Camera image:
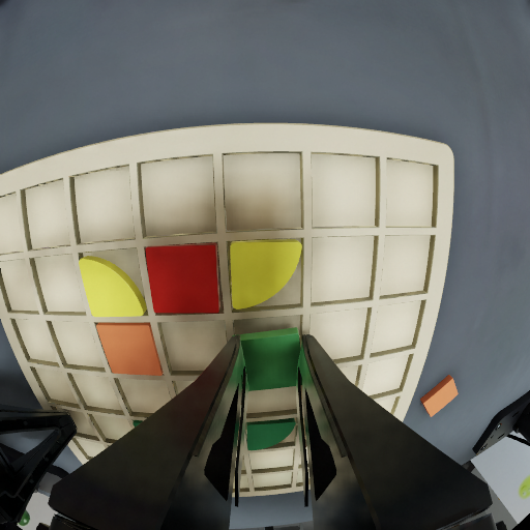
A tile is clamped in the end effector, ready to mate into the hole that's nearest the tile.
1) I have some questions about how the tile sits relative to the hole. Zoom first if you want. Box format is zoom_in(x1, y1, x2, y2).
zoom_in(210, 300, 330, 420)
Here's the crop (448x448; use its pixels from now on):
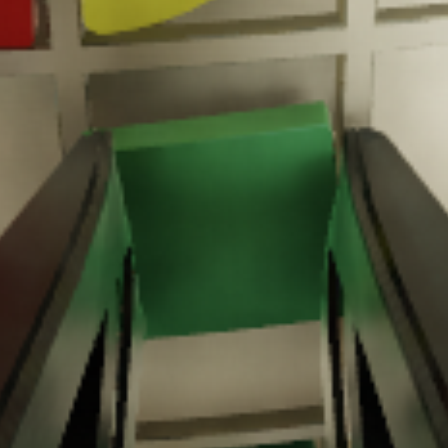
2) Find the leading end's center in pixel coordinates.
(219, 215)
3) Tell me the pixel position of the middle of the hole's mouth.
(219, 173)
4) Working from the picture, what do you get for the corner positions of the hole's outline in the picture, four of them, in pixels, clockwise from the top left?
(84, 73), (344, 54), (336, 255), (105, 275)
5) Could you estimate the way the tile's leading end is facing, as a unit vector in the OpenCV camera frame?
[0.02, -0.26, 0.96]
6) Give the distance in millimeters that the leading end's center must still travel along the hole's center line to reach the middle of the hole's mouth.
3.3 mm
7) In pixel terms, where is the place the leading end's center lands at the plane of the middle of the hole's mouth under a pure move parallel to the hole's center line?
(216, 198)
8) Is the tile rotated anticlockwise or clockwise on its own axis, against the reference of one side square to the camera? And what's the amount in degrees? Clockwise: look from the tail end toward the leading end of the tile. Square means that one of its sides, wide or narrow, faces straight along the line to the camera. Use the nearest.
anticlockwise, 8.9°
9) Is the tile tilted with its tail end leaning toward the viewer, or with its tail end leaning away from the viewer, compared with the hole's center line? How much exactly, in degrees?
toward, 1.8°
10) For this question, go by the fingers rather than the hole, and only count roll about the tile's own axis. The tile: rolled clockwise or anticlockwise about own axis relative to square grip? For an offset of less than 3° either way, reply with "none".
anticlockwise
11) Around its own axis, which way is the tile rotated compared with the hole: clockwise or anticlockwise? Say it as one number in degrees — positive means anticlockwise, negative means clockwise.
7.0
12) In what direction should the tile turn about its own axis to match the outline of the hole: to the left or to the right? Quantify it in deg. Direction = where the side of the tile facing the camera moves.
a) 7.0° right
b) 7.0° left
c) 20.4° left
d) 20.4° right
a
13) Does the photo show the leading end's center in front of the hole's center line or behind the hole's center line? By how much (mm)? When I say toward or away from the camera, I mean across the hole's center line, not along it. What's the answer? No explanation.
behind, 3.2 mm
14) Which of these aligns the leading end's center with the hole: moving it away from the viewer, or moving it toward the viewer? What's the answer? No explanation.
toward
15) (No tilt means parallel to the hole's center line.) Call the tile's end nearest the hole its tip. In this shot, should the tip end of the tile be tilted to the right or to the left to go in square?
It should be tilted to the left.
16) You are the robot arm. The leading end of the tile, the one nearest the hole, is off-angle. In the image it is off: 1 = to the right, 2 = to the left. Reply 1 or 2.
1
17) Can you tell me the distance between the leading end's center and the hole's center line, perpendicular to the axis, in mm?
3.3 mm
